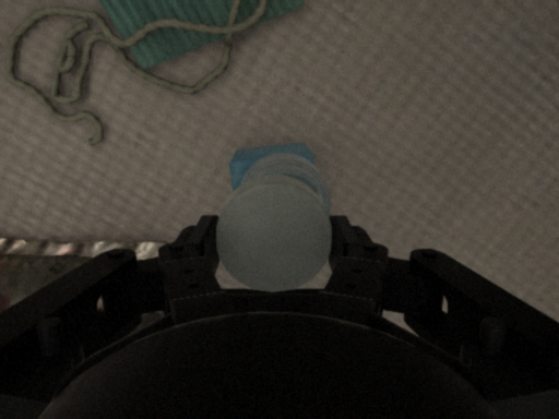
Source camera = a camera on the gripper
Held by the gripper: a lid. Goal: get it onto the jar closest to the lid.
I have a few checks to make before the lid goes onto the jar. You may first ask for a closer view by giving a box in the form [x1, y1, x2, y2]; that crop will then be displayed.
[170, 130, 360, 320]
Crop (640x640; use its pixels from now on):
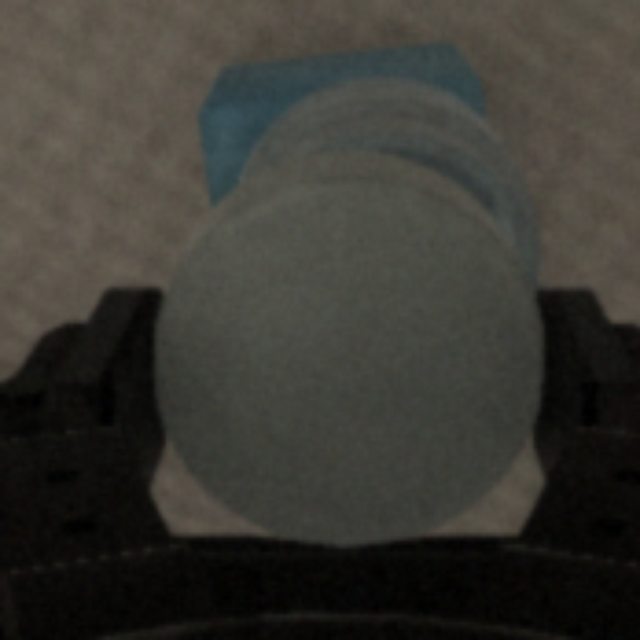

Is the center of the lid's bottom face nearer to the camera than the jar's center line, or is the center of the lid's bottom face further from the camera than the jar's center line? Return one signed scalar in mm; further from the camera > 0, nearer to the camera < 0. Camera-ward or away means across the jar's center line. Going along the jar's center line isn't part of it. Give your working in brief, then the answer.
Leading end at [348, 325], jar at [386, 284]
Gap along the axis ≈ 12.3 mm
Pushed straight on, it lands at [348, 299]
Its miss has a component of 12.0 px further from the camera
Scale that way ≈ 6.44 px/mm
Offset = 12.0 / 6.44 = 1.9 mm
=> 1.9
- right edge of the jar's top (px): [540, 272]
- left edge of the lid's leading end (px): [168, 339]
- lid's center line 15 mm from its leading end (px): [349, 363]
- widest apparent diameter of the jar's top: 305 px
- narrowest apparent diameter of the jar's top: 287 px
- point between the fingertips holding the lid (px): [349, 369]
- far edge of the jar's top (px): [396, 426]
